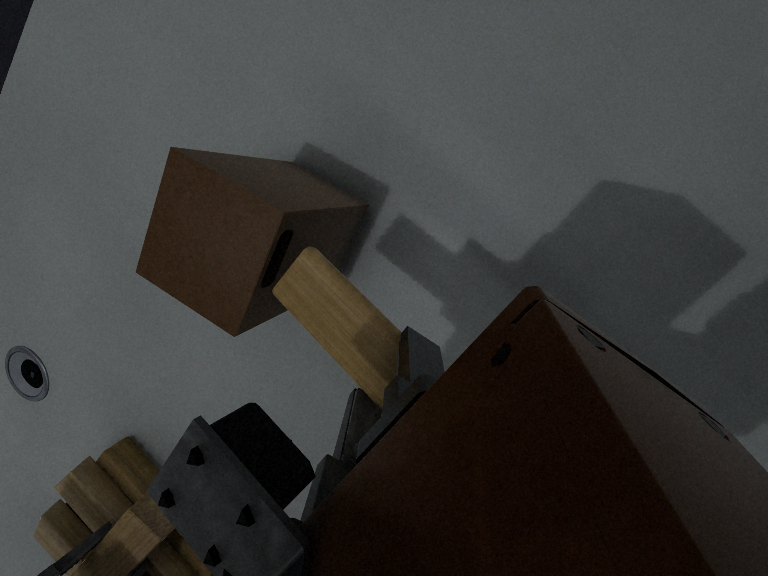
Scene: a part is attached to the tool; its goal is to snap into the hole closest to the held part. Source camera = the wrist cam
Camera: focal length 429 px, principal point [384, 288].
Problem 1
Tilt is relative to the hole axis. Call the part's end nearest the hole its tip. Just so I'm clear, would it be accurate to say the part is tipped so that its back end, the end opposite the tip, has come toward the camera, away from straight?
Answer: Yes
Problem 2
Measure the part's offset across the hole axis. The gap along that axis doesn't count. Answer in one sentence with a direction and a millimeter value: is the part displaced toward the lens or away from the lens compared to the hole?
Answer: It is displaced 2.8 mm toward the lens.
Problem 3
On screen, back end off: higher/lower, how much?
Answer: Lower, 13°
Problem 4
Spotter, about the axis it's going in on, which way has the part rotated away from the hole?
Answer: Clockwise
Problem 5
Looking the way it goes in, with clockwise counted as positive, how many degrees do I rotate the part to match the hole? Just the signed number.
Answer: -10
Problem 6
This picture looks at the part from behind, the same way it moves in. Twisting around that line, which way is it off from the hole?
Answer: Clockwise.
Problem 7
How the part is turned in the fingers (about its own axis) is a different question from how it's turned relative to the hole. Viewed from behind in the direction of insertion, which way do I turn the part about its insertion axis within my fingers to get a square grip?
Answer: Anticlockwise
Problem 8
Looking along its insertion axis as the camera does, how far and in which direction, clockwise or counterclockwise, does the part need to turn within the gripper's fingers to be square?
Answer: It needs to turn 10° counterclockwise in the fingers.
